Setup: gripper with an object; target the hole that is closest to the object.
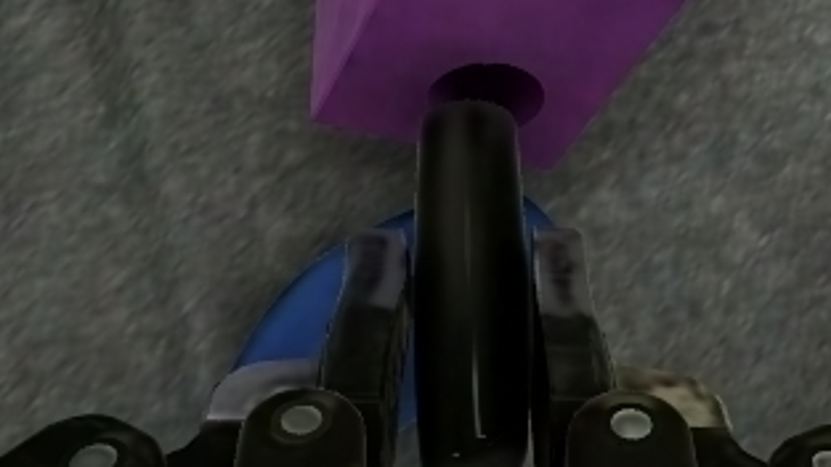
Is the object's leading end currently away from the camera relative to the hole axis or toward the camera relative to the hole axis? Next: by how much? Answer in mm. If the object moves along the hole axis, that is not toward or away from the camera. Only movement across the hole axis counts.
toward, 2 mm
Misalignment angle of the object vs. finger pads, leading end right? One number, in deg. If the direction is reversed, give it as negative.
-2
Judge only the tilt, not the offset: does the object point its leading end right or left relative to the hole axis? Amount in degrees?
right, 2°
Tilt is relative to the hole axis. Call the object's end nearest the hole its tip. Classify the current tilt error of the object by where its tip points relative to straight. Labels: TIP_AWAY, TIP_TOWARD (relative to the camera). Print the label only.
TIP_TOWARD
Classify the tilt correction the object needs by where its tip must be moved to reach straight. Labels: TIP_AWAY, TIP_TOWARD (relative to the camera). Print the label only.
TIP_AWAY
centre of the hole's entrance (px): (485, 100)
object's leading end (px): (467, 124)
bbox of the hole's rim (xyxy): [425, 62, 544, 135]
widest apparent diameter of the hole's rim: 118 px
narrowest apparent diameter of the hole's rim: 72 px
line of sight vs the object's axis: 59°
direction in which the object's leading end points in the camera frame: [-0.03, -0.80, 0.60]
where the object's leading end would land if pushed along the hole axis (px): (466, 91)
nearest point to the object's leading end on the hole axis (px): (487, 132)
